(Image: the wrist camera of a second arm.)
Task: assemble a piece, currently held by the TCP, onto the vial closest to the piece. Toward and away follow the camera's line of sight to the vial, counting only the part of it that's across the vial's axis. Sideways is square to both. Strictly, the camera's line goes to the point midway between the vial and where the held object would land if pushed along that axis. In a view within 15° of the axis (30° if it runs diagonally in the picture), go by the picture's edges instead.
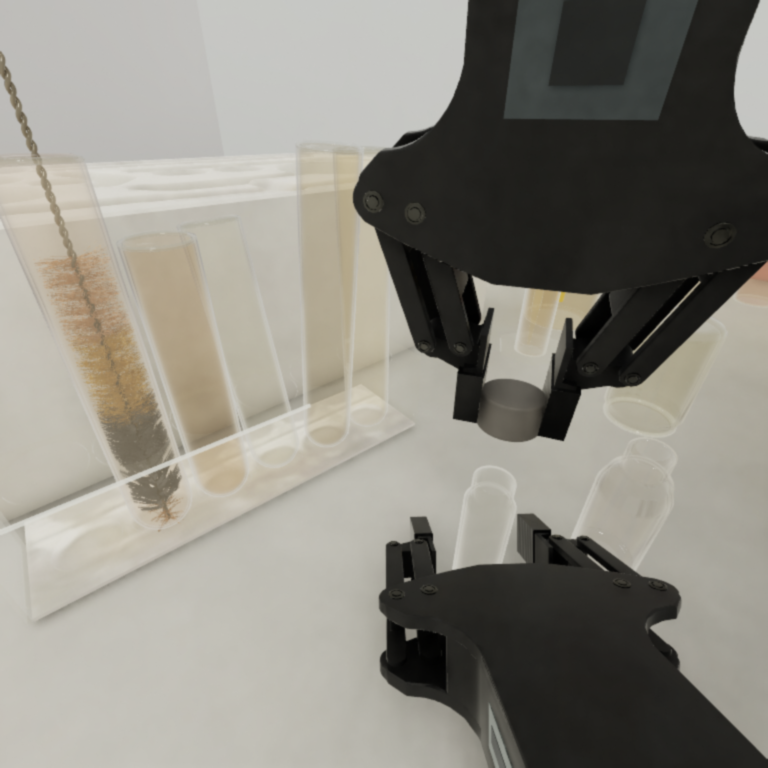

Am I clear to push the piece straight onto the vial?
Not yet. Tilt the piece's rear end 5° to the near side, pivoting on its bottom. Move the piece 5.7 mm to the far side. Then slide it straight on.
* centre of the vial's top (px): (494, 477)
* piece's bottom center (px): (507, 424)
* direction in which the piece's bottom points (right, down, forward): [-0.04, 0.88, 0.47]
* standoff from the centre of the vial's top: 29.6 mm
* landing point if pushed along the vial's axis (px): (494, 488)
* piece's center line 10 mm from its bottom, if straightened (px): (512, 399)
